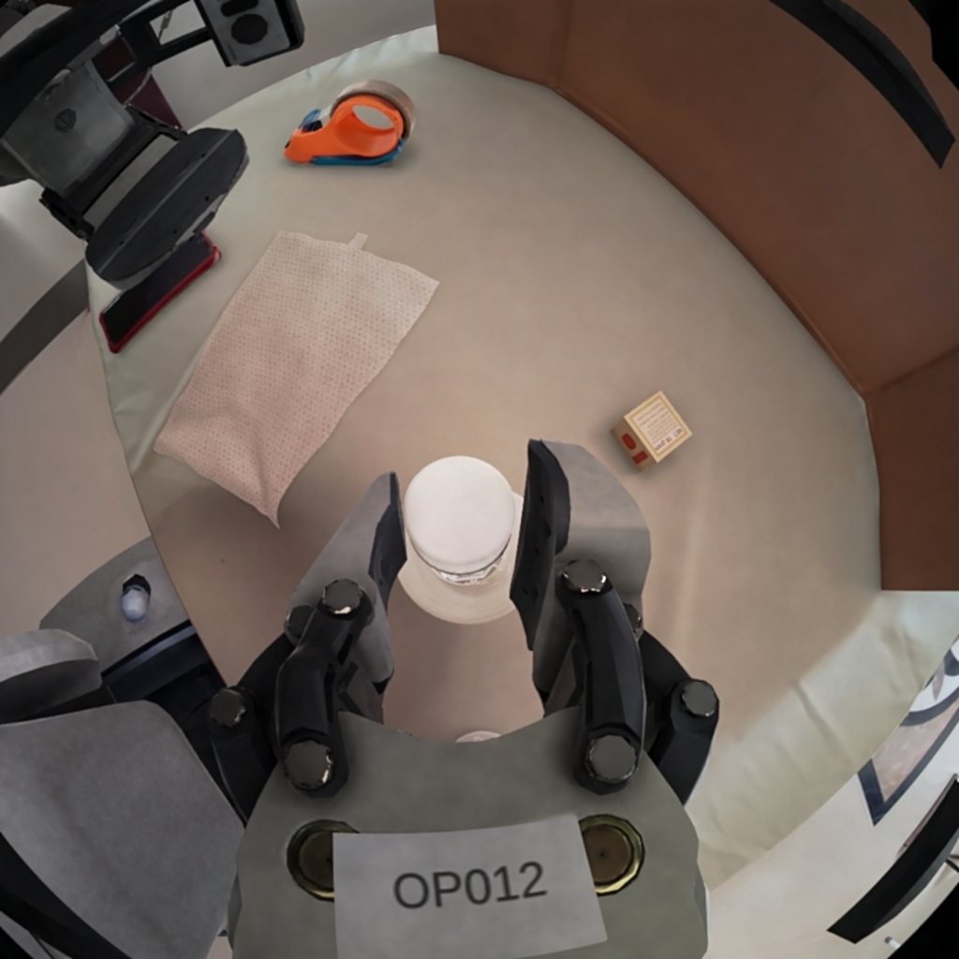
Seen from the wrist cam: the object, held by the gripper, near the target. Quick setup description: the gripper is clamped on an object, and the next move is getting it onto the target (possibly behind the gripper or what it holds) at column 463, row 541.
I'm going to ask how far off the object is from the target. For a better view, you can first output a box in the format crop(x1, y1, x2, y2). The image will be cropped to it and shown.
crop(370, 390, 560, 580)
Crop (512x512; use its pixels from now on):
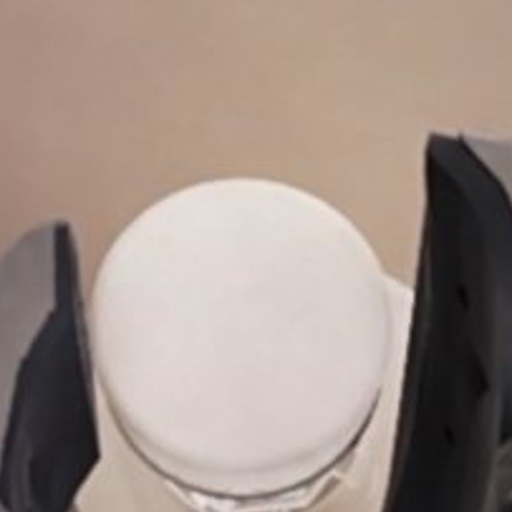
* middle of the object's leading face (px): x=242, y=361
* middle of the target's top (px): x=252, y=409
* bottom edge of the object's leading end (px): x=241, y=502
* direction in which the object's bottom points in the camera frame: [-0.02, 0.30, 0.95]
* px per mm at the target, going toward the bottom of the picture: 8.3
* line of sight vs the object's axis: 12°
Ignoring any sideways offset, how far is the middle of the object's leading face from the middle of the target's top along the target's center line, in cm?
Can't tell exactly from nearly end-on: about 0.00 to 1.10 cm. A look from the side would settle it.
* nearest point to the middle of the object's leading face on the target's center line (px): x=250, y=407
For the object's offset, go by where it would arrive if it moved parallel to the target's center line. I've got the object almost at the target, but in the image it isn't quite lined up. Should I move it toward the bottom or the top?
bottom
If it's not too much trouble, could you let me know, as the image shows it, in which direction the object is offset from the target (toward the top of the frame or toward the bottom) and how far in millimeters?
Toward the top of the frame, 5.2 mm
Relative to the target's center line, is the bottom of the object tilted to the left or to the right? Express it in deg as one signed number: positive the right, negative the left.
0
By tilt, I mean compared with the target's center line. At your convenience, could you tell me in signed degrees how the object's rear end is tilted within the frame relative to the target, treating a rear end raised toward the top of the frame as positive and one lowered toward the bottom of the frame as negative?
+8°
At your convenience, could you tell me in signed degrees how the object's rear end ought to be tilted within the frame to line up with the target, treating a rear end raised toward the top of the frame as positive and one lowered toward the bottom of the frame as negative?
-8°
